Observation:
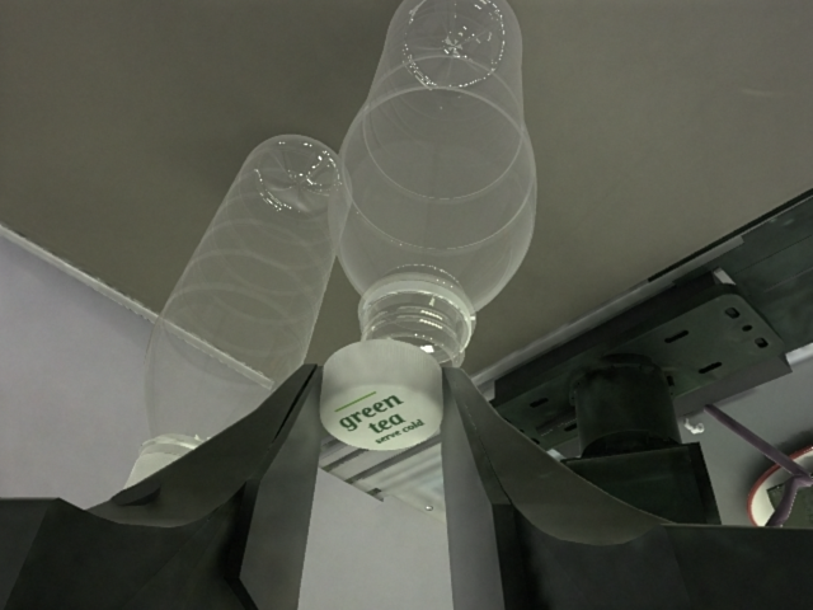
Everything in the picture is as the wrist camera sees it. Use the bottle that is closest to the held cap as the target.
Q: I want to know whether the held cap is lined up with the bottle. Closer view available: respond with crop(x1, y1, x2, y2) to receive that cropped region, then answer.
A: crop(270, 230, 520, 480)
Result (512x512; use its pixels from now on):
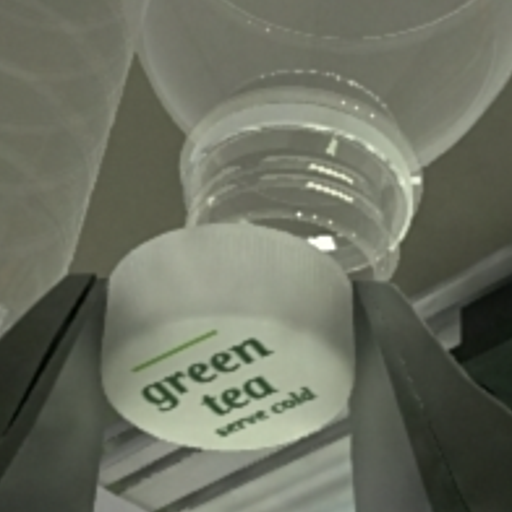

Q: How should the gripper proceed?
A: Swing the held cap's tail end 7 degrees to the left, pivoting on its leading end. Move the held cap 6.4 mm to the right and 2.7 mm toward the viewer. Then guide it straight on.

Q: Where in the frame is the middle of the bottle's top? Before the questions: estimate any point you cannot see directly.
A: x=286, y=278

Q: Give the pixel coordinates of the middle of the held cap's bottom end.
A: x=230, y=302

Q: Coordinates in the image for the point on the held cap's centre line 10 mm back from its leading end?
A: x=228, y=370

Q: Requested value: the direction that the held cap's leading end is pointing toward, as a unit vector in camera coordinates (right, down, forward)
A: [0.00, -0.72, 0.70]

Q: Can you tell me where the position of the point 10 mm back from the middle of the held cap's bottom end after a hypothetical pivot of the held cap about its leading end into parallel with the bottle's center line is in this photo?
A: x=218, y=369

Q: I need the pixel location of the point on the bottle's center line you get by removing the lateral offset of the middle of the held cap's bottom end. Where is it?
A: x=283, y=297

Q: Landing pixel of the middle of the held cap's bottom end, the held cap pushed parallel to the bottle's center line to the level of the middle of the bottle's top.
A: x=233, y=283
